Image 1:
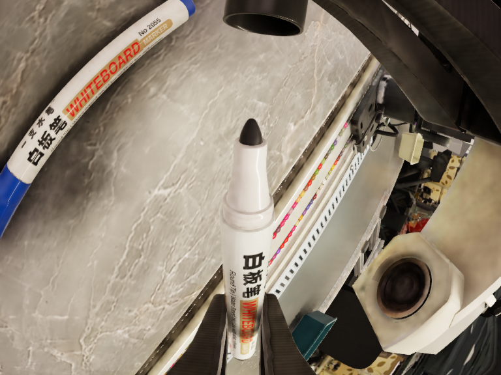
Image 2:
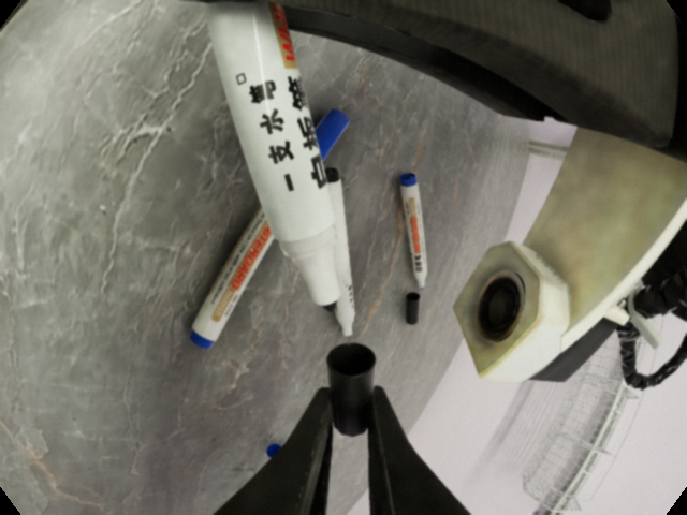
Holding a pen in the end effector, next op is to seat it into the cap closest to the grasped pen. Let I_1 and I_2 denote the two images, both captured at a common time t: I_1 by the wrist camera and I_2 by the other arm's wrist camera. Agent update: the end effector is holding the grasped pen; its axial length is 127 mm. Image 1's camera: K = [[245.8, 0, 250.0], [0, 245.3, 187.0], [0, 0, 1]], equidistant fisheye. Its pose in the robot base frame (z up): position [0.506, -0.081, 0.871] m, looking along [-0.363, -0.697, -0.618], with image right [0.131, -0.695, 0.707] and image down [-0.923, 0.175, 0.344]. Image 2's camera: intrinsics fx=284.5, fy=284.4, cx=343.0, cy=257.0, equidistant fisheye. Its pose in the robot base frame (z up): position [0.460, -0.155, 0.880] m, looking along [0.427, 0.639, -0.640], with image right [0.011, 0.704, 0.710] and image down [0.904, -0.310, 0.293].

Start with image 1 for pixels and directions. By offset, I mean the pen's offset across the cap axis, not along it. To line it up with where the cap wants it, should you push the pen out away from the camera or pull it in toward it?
Pull in

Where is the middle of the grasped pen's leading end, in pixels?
x=251, y=118

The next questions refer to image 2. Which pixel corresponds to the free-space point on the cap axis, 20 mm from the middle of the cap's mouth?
x=350, y=300

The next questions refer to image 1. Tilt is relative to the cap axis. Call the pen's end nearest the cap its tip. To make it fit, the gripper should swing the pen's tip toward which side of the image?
Right

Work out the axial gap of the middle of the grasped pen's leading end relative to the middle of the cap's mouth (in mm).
17

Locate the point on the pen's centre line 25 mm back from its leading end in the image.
x=247, y=216

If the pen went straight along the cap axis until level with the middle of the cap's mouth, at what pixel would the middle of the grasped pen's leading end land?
x=265, y=32

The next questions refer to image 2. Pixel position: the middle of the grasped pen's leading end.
x=332, y=311

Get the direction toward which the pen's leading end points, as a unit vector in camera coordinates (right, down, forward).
[0.22, 0.84, 0.50]

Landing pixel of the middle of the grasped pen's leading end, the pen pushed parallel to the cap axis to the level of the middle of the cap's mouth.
x=335, y=360

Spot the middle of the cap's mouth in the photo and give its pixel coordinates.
x=351, y=358

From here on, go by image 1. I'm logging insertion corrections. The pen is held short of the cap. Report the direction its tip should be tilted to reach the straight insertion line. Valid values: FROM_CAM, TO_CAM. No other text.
FROM_CAM

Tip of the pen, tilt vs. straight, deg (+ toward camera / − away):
11°

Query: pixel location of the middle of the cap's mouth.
x=262, y=25

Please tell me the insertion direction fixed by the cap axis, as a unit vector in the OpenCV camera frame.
[0.15, -0.91, -0.38]

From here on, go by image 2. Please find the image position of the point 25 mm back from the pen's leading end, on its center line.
x=302, y=219

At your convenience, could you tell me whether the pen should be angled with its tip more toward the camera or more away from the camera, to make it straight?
Toward

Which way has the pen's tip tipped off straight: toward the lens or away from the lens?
Away from the lens, by 6°.
